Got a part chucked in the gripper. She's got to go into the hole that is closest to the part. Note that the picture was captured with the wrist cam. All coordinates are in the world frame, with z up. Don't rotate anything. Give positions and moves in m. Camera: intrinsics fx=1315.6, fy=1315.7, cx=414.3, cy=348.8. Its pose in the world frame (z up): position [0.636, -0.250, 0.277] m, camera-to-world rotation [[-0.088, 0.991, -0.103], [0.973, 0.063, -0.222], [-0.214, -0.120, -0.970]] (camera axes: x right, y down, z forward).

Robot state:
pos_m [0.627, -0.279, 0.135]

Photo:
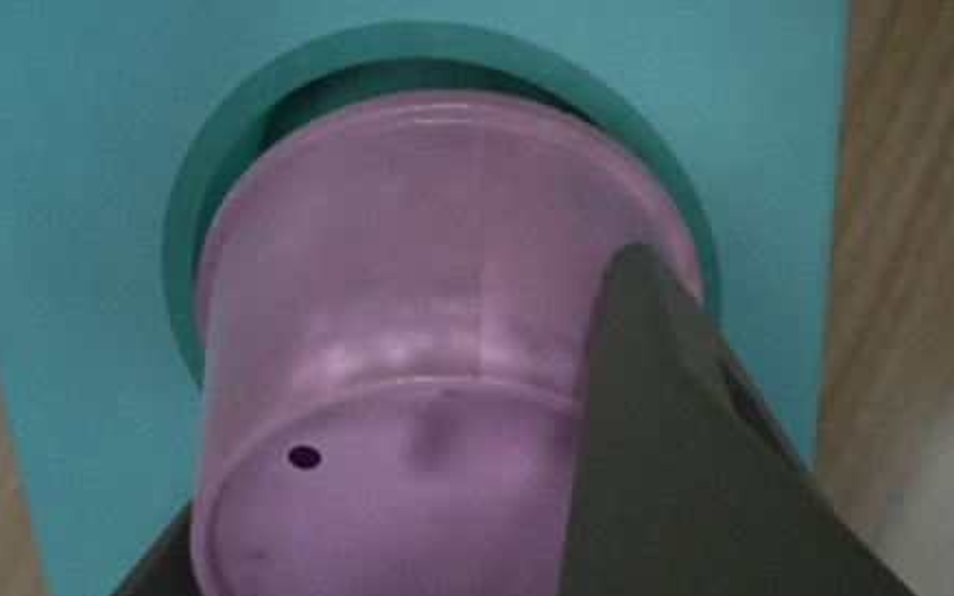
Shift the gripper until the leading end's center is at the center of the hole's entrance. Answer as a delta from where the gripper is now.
[-0.002, -0.005, -0.011]
